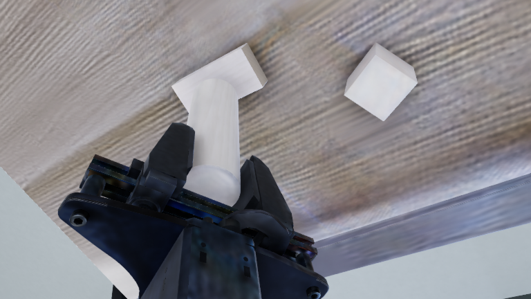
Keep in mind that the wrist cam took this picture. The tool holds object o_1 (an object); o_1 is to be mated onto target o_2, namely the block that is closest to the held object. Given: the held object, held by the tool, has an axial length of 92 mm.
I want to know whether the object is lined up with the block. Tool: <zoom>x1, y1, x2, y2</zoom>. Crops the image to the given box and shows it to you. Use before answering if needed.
<zoom>60, 0, 330, 270</zoom>
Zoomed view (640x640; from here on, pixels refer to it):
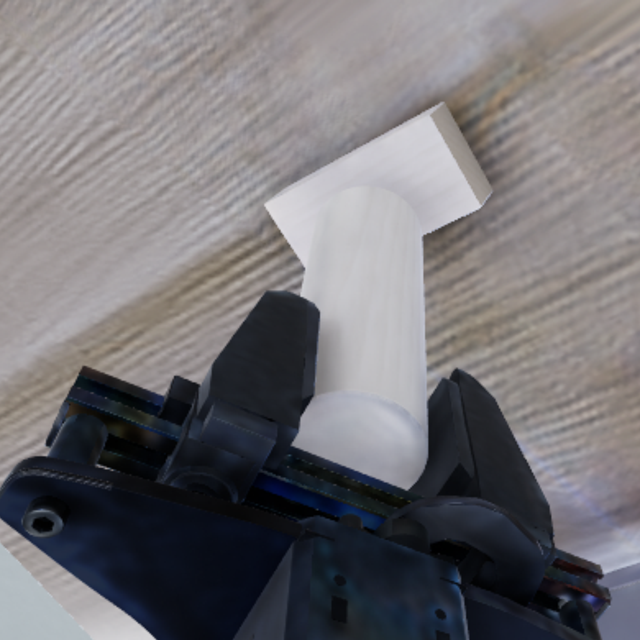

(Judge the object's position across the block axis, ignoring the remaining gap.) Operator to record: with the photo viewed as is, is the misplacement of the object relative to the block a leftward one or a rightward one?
Rightward

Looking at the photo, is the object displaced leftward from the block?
No

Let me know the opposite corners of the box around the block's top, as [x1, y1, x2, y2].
[262, 113, 482, 286]

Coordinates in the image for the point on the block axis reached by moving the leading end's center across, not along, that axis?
[349, 224]

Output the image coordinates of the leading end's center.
[368, 236]

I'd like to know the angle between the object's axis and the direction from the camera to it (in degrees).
27

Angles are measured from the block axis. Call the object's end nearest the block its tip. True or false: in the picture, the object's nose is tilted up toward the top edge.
True

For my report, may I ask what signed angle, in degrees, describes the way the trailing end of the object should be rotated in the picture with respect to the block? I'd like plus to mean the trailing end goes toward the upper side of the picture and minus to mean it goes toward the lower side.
+5°

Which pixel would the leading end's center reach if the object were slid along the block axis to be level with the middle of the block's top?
[385, 217]

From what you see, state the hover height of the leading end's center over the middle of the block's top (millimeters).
14.5

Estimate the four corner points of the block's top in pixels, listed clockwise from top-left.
[262, 204], [428, 113], [482, 208], [316, 286]

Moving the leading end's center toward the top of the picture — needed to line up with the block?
Yes

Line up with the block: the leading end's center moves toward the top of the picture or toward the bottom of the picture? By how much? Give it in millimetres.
3.0 mm up

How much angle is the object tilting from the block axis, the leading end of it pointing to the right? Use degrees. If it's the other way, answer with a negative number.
-18

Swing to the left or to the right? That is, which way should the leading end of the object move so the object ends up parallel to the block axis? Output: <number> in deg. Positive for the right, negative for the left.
18

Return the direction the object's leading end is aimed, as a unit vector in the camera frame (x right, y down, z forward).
[-0.07, -0.56, 0.82]

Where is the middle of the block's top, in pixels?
[368, 206]

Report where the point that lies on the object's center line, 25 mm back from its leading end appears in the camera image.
[364, 281]
